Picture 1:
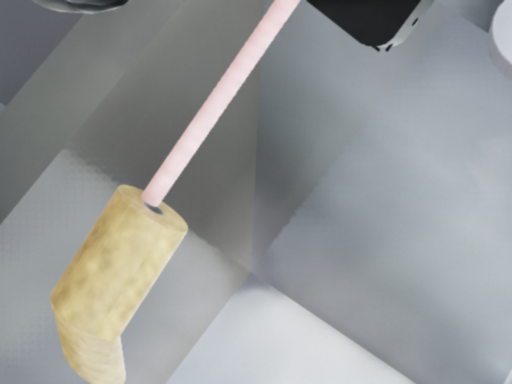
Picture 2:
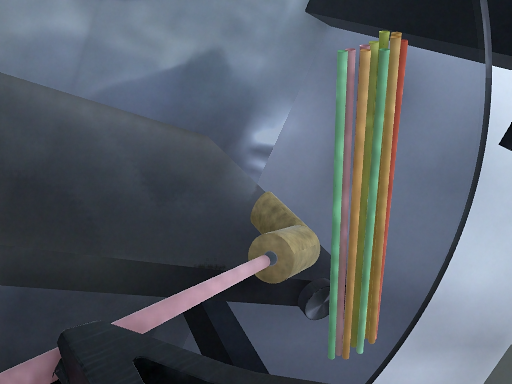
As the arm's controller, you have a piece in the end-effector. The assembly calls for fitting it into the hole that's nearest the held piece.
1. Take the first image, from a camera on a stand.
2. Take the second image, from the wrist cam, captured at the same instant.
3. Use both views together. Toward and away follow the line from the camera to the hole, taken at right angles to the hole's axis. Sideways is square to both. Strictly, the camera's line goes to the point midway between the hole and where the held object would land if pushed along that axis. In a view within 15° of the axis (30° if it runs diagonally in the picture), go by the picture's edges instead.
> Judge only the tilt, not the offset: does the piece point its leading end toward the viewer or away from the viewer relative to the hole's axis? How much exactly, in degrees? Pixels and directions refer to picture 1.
away, 5 degrees
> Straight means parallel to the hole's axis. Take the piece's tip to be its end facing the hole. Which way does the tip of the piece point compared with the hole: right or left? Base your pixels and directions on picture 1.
Left
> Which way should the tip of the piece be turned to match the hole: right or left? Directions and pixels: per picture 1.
Right
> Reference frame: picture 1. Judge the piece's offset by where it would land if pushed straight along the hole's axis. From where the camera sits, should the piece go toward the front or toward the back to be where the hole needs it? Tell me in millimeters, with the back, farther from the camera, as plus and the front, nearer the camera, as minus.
-2.4 mm
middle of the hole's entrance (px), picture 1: [153, 208]
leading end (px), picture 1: [149, 200]
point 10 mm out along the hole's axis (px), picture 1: [171, 180]
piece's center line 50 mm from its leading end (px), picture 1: [242, 65]
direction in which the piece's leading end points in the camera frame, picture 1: [-0.55, 0.77, 0.31]
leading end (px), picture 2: [264, 261]
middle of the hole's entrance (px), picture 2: [270, 258]
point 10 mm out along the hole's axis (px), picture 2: [261, 261]
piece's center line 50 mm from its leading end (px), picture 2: [219, 283]
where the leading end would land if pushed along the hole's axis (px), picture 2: [264, 261]
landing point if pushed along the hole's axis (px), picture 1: [148, 202]
